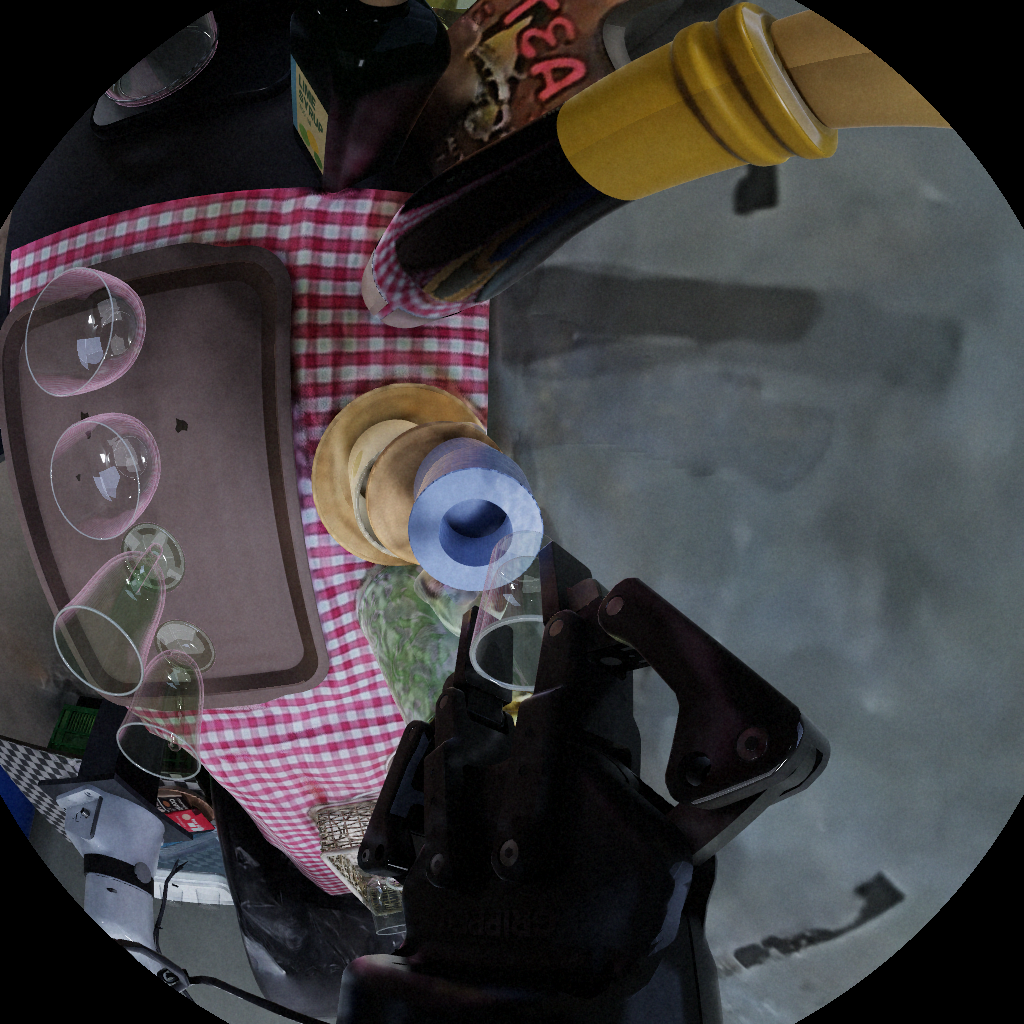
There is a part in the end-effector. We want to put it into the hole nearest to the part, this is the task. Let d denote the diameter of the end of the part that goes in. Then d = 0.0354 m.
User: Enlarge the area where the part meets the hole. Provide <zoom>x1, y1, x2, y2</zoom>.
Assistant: <zoom>300, 440, 550, 690</zoom>
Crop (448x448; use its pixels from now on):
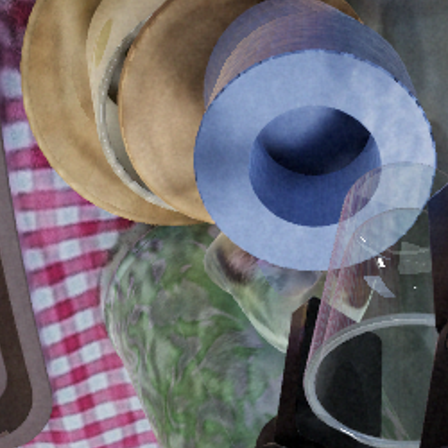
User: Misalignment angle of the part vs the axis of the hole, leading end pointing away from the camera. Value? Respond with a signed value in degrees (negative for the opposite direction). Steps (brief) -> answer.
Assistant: If it were straight, the part would be seen about 29° from end-on
It's seen about 36° from end-on
Its tail end leans 36 - 29 = 7° further from the camera, so its leading end points nearer to the camera
Answer: -7
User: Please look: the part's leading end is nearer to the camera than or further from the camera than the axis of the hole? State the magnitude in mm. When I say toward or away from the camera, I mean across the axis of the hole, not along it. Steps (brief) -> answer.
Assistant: Leading end at (405, 210), hole at (314, 168)
Gap along the axis ≈ 24.1 mm
Pushed straight in, it lands at (394, 169)
Its miss has a component of 11.0 px further from the camera
Scale that way ≈ 3.34 px/mm
Offset = 11.0 / 3.34 = 3.3 mm
Answer: further, 3.3 mm
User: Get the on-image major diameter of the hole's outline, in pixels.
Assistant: 133 px
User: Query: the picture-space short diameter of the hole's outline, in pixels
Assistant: 121 px
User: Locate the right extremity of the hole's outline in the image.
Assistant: (381, 159)
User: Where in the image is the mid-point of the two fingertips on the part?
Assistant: (403, 269)
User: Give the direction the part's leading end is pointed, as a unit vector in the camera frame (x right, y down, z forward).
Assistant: [0.01, -0.50, 0.87]
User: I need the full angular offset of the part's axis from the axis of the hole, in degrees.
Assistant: 10°
